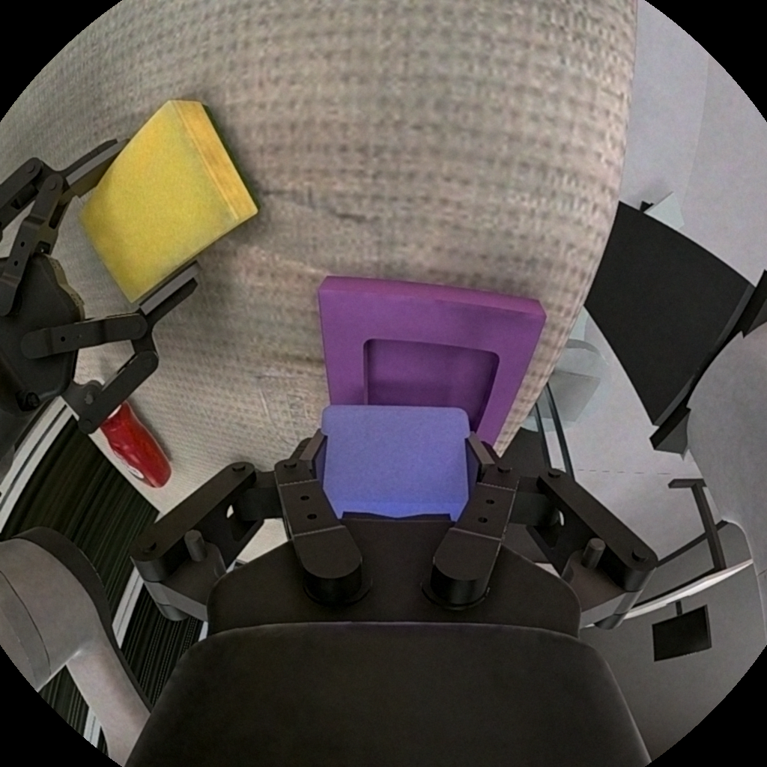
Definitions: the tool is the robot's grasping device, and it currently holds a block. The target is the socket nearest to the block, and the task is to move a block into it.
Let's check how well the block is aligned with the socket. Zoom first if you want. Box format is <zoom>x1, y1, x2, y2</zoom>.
<zoom>220, 230, 550, 560</zoom>
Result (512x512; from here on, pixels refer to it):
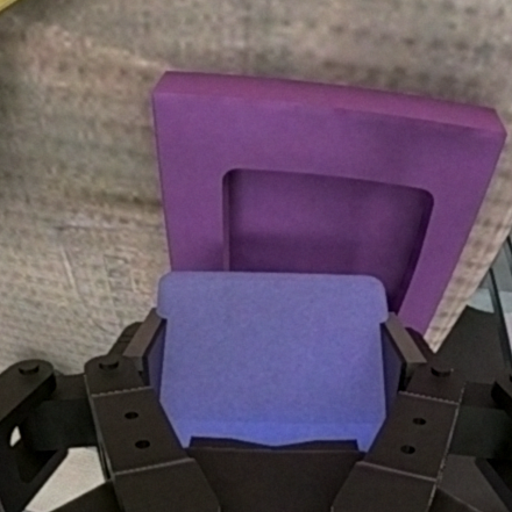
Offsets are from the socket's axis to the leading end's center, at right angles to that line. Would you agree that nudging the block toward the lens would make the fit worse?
No
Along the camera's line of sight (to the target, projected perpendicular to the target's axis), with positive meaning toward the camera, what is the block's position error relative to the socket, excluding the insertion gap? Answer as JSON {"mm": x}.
{"mm": -12.4}
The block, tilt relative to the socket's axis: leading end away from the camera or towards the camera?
towards
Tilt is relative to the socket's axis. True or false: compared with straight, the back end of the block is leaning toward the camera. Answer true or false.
false
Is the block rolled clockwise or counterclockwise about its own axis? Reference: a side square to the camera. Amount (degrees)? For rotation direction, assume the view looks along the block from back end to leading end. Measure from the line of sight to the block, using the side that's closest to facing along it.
1 deg clockwise
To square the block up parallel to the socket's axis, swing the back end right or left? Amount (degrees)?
6 deg left
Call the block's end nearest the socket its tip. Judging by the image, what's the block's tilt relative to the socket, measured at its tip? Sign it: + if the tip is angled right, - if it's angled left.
-6°
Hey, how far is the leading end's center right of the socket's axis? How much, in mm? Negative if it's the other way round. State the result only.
-15.7
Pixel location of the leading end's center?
(271, 310)
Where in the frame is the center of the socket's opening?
(320, 255)
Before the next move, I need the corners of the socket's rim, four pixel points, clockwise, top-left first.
(221, 163), (443, 189), (394, 325), (224, 305)
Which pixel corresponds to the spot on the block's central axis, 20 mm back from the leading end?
(269, 364)
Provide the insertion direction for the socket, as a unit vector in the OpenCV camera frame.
[0.14, -0.68, 0.72]
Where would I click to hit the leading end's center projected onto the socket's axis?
(318, 293)
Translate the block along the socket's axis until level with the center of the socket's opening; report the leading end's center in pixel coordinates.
(276, 273)
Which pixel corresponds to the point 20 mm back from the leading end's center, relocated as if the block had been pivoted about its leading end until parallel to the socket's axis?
(264, 356)
